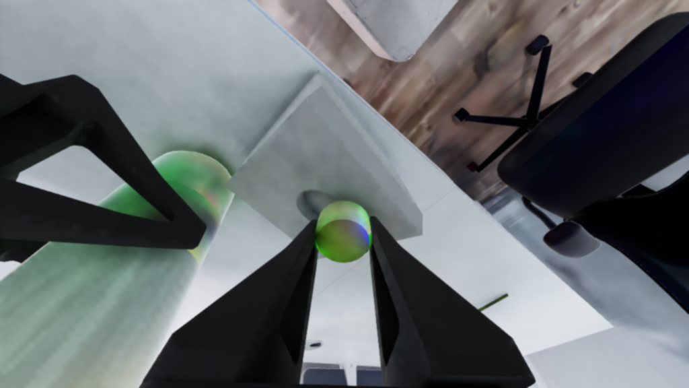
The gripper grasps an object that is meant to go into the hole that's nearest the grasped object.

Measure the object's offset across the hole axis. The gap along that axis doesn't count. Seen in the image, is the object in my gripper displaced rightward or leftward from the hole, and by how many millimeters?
Rightward, 16.4 mm
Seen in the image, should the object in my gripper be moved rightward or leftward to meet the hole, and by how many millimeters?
Leftward, 16.4 mm
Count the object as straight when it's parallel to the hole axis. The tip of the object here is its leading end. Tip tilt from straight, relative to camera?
23.2° away from the camera.
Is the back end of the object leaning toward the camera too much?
Yes
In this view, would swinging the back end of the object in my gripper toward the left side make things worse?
No
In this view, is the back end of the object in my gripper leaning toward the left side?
No
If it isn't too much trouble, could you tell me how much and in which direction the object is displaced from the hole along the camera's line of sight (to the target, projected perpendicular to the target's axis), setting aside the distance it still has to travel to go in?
8.6 mm toward the camera
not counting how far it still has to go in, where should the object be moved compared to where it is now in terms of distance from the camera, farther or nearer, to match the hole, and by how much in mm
farther, 8.6 mm
